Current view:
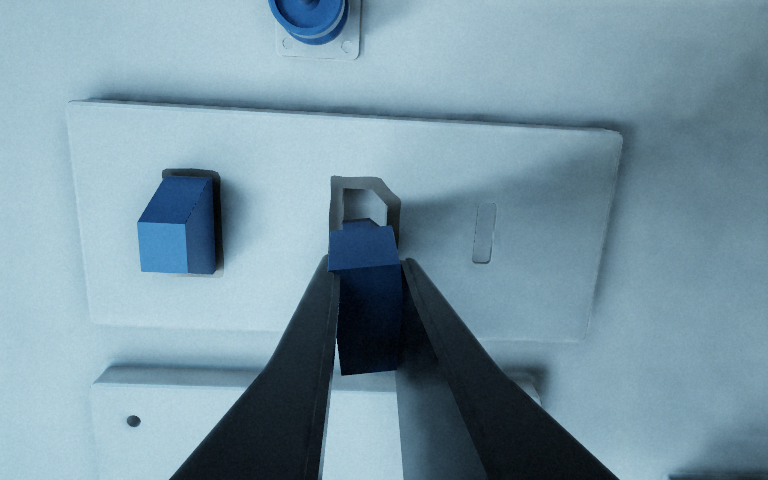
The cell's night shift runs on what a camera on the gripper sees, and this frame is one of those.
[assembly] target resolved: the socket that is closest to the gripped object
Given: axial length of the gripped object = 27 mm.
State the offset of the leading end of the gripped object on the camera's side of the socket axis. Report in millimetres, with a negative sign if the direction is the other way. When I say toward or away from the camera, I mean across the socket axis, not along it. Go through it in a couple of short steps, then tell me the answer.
Leading end at (364, 254), socket at (363, 230)
Gap along the axis ≈ 4.0 mm
Pushed straight in, it lands at (364, 248)
Its miss has a component of 18.0 px away from the camera
Scale that way ≈ 4.3 px/mm
Offset = 18.0 / 4.3 = 4.2 mm
=> -4.2

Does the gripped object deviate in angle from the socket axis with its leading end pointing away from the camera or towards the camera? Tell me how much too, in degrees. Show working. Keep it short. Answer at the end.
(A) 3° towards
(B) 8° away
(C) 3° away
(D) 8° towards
If it were straight, the gripped object would be seen about 18° from end-on
It's seen about 26° from end-on
Its tail end leans 26 - 18 = 8° away from the camera, so its leading end points towards the camera
=> D
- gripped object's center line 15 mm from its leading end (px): (366, 288)
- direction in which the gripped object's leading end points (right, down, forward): [-0.07, -0.41, 0.91]
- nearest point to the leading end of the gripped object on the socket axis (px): (363, 235)
